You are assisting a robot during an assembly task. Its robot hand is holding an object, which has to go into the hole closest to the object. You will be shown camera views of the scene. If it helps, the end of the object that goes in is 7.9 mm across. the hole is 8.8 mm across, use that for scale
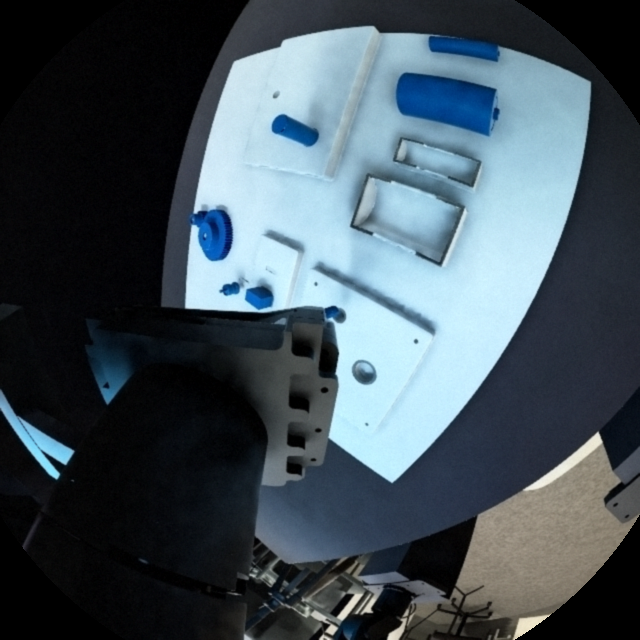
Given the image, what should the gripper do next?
Tilt the object's back end 7° closer to the camera, pivoting on its leading end. Move the object 0.47 cm down in the image and 0.54 cm farther from the camera. Then guide it straight in.

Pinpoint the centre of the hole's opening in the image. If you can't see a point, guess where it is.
(339, 315)

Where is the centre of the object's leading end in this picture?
(334, 310)

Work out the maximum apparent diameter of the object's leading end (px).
11 px

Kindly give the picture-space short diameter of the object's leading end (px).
8 px

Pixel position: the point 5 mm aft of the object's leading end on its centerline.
(330, 312)

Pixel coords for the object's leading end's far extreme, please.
(330, 312)

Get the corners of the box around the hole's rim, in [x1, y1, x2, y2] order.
[334, 310, 344, 321]

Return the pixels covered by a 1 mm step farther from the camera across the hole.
1.1

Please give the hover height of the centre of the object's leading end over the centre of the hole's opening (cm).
1.09 cm

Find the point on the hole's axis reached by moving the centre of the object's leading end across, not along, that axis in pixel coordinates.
(331, 318)

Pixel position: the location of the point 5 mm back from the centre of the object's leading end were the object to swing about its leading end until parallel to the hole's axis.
(330, 312)

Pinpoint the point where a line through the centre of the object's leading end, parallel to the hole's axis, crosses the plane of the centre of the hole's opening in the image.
(342, 307)
